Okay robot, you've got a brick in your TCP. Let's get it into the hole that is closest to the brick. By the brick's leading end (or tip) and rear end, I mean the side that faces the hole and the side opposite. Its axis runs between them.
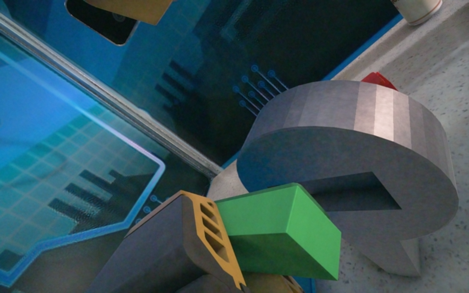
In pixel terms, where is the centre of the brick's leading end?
(263, 208)
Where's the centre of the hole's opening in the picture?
(325, 196)
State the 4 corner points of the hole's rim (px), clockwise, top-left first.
(266, 186), (372, 171), (402, 209), (295, 212)
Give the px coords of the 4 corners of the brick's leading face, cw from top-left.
(211, 201), (298, 180), (333, 219), (241, 227)
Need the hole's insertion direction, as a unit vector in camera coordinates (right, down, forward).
[0.38, -0.74, 0.55]
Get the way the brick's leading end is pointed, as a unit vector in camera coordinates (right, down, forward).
[0.37, -0.67, 0.64]
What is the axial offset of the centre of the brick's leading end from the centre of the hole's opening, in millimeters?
25.6 mm
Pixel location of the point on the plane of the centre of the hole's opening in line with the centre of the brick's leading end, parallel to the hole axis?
(277, 168)
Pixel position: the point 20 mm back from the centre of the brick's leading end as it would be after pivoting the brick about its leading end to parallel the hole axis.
(250, 248)
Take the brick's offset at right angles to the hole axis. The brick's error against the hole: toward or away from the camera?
Toward
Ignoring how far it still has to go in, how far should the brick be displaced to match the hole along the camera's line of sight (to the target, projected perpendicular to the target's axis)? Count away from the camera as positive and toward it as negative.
+15.7 mm
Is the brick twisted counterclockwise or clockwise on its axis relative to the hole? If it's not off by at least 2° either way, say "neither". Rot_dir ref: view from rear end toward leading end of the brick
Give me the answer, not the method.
neither
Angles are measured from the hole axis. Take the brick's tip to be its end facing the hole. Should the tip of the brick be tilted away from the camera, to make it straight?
No
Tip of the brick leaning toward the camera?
No
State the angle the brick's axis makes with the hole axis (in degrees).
6°
